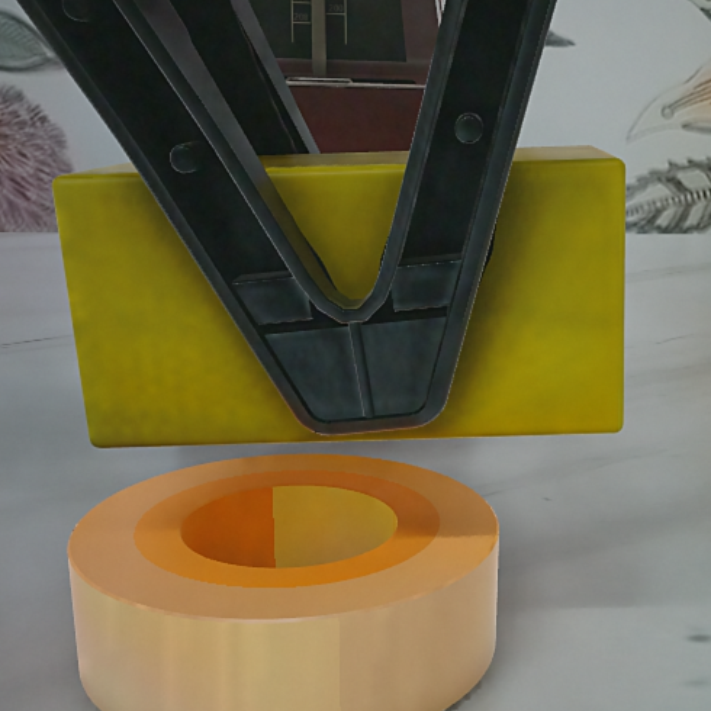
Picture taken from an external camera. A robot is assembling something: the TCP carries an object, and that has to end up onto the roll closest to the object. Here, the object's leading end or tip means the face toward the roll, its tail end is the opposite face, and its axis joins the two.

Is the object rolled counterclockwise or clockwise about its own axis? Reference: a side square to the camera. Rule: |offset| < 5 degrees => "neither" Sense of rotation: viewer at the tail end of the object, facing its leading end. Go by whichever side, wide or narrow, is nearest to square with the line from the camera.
Clockwise

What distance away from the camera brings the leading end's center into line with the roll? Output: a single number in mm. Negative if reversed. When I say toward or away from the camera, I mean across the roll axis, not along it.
-0.8

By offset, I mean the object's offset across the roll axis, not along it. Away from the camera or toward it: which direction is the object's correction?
Toward the camera.

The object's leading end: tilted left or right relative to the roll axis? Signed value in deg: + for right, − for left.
+3.1

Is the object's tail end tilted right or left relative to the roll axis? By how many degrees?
3.1 degrees left
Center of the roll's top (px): (290, 520)
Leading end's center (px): (370, 404)
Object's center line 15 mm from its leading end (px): (362, 281)
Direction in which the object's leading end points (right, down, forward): [0.03, 0.96, 0.29]

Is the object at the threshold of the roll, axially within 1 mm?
No
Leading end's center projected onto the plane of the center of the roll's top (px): (370, 515)
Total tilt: 3.2 degrees
